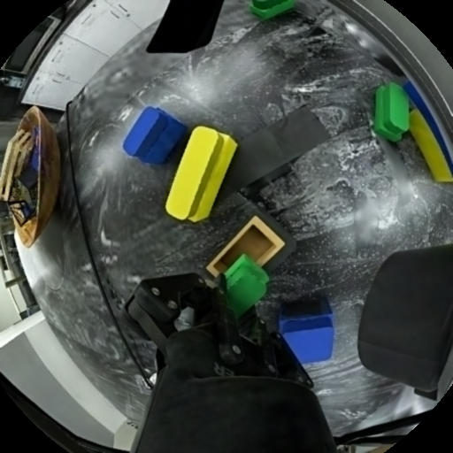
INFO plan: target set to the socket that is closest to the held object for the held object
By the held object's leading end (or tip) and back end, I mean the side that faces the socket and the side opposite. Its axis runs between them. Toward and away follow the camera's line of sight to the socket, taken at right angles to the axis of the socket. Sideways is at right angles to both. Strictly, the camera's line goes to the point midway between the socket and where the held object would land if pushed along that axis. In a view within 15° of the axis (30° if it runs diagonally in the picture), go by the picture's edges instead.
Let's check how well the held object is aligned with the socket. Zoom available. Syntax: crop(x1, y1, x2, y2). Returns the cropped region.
crop(130, 160, 310, 340)
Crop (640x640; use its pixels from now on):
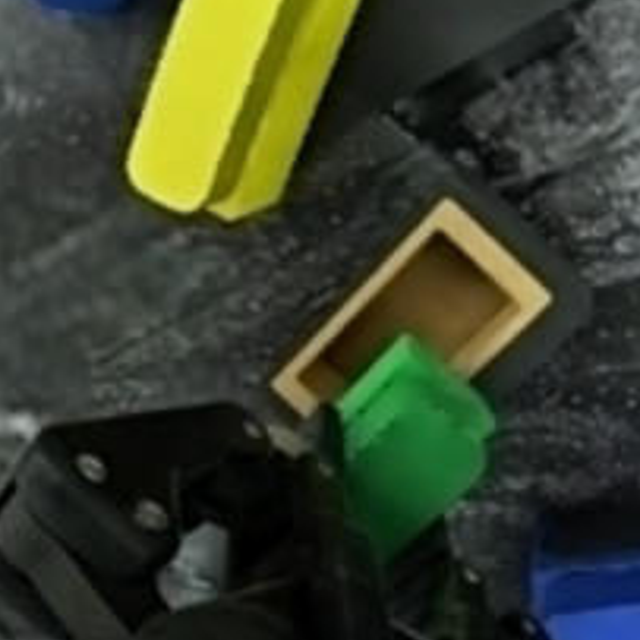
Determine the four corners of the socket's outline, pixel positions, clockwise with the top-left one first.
x=438, y=226, x=523, y=307, x=371, y=449, x=294, y=377
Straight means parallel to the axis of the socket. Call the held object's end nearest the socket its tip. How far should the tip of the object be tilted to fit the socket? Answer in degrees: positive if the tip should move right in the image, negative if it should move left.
+13°
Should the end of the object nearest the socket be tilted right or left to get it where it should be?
right
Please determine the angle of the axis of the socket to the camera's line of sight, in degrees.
22 degrees
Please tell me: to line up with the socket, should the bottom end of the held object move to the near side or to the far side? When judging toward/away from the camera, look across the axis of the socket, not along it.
Near side
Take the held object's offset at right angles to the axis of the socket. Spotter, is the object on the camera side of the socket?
No
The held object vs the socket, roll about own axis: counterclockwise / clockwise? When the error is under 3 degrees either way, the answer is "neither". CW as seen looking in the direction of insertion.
neither
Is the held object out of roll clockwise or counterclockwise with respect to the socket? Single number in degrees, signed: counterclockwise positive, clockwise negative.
0
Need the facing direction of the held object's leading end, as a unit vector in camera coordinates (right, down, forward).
[0.01, -0.16, 0.99]
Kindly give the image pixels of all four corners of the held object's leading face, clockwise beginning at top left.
x=406, y=331, x=486, y=399, x=339, y=539, x=259, y=480
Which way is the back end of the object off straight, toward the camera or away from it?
Toward the camera, by 8°.
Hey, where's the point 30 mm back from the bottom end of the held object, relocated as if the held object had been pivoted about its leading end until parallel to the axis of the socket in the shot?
x=342, y=497
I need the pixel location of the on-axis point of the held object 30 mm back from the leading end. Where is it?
x=373, y=496
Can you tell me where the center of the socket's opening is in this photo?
x=403, y=345
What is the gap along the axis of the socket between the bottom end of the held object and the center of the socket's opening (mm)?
9.0 mm
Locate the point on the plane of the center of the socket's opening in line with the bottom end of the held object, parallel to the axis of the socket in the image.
x=378, y=429
